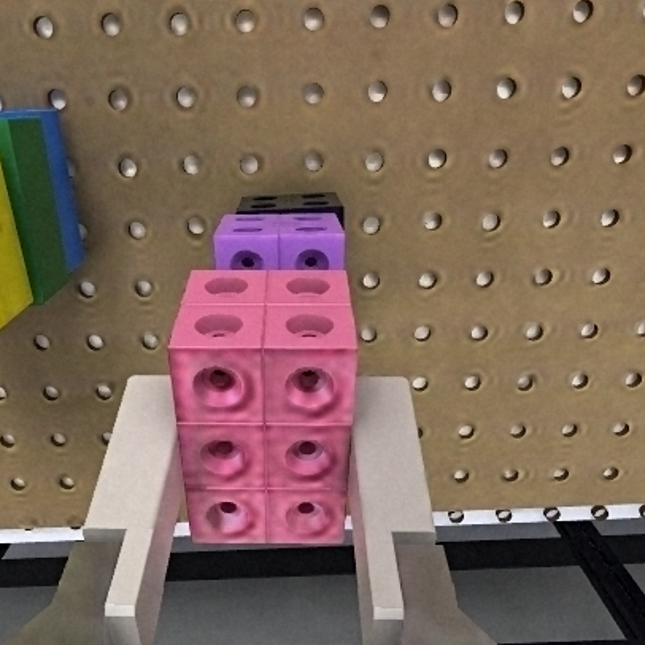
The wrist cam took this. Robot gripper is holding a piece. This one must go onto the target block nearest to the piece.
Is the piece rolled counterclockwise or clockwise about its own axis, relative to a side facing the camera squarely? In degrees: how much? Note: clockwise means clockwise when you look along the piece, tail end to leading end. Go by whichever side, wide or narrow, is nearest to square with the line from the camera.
4° counterclockwise

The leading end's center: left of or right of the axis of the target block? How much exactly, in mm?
3 mm left

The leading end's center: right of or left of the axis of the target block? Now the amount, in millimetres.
3 mm left

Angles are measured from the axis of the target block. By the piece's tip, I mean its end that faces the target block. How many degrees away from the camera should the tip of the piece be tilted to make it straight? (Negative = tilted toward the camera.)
10°

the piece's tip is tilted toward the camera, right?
yes

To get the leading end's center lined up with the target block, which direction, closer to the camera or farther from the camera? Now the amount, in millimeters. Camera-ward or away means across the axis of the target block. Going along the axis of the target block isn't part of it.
2 mm closer
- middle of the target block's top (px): (280, 326)
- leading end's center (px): (270, 367)
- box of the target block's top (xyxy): [211, 232, 346, 409]
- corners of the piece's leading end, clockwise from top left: (190, 269), (346, 269), (335, 448), (207, 448)
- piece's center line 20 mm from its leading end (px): (267, 408)
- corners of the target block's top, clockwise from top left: (211, 234), (346, 232), (340, 407), (221, 409)
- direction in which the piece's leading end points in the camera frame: [0.02, -0.59, 0.81]
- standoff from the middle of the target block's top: 31 mm
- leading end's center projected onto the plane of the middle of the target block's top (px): (271, 333)
